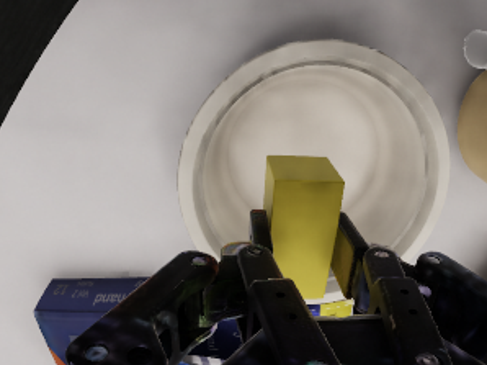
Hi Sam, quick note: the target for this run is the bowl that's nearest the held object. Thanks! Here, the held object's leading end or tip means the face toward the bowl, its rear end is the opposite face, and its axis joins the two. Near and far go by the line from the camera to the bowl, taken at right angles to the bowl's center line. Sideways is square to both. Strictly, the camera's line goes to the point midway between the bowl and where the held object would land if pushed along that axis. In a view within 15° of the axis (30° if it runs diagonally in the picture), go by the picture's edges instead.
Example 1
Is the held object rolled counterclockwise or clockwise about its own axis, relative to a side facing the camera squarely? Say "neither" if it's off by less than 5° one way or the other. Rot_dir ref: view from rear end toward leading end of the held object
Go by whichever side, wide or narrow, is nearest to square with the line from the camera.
Clockwise

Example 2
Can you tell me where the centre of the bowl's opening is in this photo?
(322, 190)

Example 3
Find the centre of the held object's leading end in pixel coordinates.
(291, 213)

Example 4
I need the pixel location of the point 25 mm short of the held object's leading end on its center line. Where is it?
(300, 240)

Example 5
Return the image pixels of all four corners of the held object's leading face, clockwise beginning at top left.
(266, 154), (327, 156), (312, 263), (258, 263)

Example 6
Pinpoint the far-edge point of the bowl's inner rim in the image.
(357, 282)

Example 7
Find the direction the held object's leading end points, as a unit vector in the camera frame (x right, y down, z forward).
[0.02, -0.44, 0.90]

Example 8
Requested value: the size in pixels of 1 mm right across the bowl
1.9

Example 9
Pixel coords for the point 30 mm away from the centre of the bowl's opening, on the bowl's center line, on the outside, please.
(336, 216)

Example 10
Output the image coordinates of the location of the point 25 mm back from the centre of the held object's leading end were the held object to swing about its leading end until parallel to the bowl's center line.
(299, 240)

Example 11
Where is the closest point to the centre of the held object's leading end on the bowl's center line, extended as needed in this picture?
(333, 209)

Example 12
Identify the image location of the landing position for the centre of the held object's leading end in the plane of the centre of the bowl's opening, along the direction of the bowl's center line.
(285, 192)

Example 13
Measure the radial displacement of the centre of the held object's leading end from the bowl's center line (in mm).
20 mm
